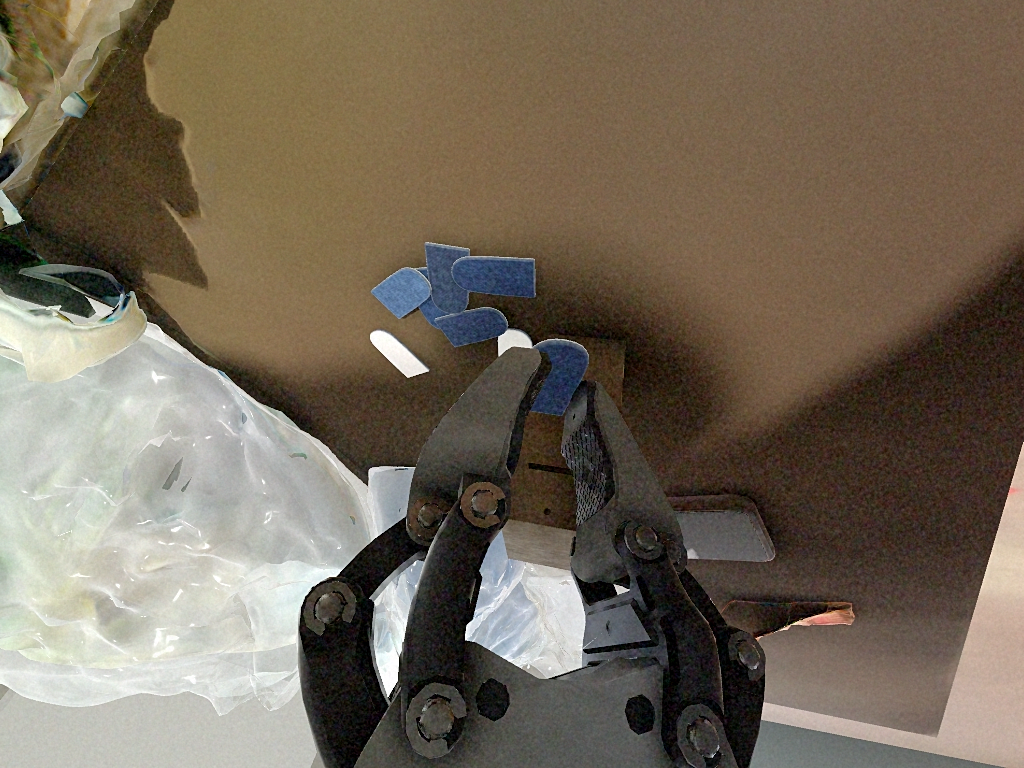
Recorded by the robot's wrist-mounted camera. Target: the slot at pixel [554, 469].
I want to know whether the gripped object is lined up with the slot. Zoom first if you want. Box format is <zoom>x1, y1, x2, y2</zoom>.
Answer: <zoom>420, 270, 630, 480</zoom>
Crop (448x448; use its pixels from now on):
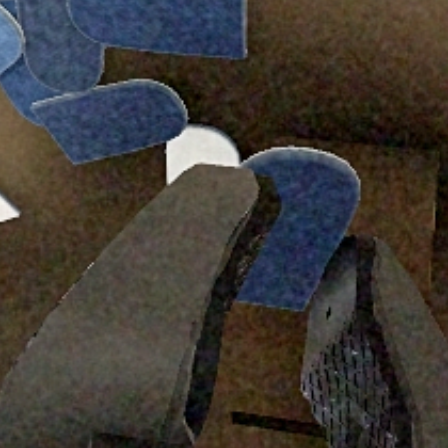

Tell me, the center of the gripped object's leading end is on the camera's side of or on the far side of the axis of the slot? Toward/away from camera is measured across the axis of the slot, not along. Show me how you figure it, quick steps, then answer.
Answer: Leading end at (244, 298), slot at (286, 425)
Gap along the axis ≈ 25.9 mm
Pushed straight in, it lands at (248, 384)
Its miss has a component of 41.5 px away from the camera
Scale that way ≈ 4.95 px/mm
Offset = 41.5 / 4.95 = 8.4 mm
So: far side

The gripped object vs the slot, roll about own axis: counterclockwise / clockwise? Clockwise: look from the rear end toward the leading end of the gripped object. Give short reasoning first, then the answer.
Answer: Across its leading end, its midline runs from (184, 289) to (303, 307)
Matched to the slot, that would run from (185, 281) to (302, 315)
So it's rolled about 9° counterclockwise
So: counterclockwise

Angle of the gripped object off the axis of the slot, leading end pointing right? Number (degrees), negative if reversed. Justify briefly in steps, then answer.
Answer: Leading end at (244, 298)
30 mm back along its center line: (297, 186)
If it were straight, that would be at (238, 165)
The difference has a component of 58.8 px right
At about 7.5 px/mm, that's 58.8 / 7.5 = 7.8 mm
Its rear end leans asin(7.8 / 30) = 15° that way, so its leading end points left
So: -15

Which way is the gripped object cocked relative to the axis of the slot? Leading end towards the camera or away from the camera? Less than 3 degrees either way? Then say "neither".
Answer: away

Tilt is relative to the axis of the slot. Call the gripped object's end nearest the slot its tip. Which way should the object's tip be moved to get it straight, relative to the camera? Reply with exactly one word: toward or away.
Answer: toward
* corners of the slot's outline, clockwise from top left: (231, 410), (346, 428), (344, 441), (228, 422)
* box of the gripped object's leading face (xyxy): [184, 284, 303, 312]
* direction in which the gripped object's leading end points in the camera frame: [-0.19, 0.55, 0.81]
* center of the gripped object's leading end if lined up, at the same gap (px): (287, 341)
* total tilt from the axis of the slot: 16 degrees
